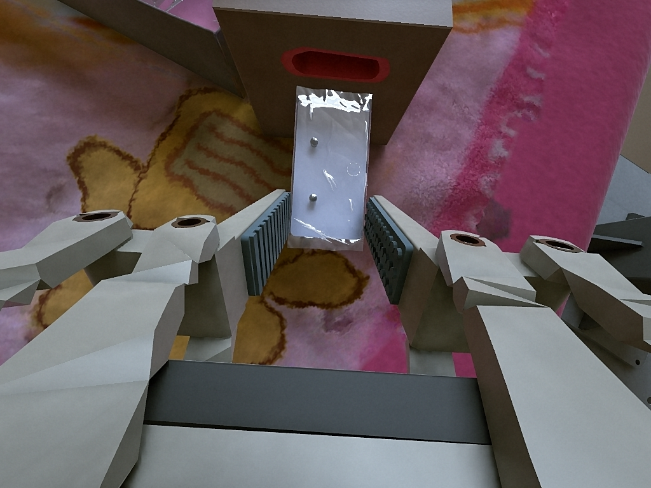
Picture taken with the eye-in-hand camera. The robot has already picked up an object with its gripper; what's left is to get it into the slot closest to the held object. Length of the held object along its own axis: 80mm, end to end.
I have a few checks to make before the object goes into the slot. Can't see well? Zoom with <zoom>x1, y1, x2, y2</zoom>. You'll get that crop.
<zoom>200, 20, 490, 310</zoom>
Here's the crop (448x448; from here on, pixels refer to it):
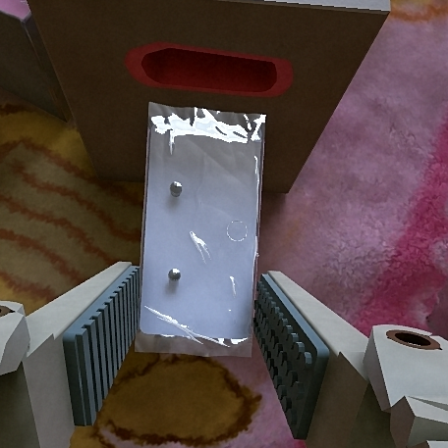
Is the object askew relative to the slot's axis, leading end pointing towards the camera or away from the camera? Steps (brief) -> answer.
Leading end at (208, 108)
50 mm back along its center line: (198, 262)
If it were straight, that would be at (203, 255)
The difference has a component of 7.9 px away from the camera
At about 1.29 px/mm, that's 7.9 / 1.29 = 6.1 mm
Its rear end leans asin(6.1 / 50) = 7° that way, so its leading end points towards the camera
So: Towards
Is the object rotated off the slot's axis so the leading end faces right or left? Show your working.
Leading end at (208, 108)
50 mm back along its center line: (198, 262)
If it were straight, that would be at (203, 255)
The difference has a component of 4.8 px left
At about 3.19 px/mm, that's 4.8 / 3.19 = 1.5 mm
Its rear end leans asin(1.5 / 50) = 2° that way, so its leading end points right
So: Right
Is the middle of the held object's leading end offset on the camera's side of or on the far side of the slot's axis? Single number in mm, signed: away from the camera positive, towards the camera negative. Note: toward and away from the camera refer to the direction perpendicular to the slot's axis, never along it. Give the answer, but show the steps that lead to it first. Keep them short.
Leading end at (208, 108), slot at (210, 71)
Gap along the axis ≈ 5.6 mm
Pushed straight in, it lands at (208, 93)
Its miss has a component of 21.8 px away from the camera
Scale that way ≈ 3.05 px/mm
Offset = 21.8 / 3.05 = 7.1 mm
So: +7.1
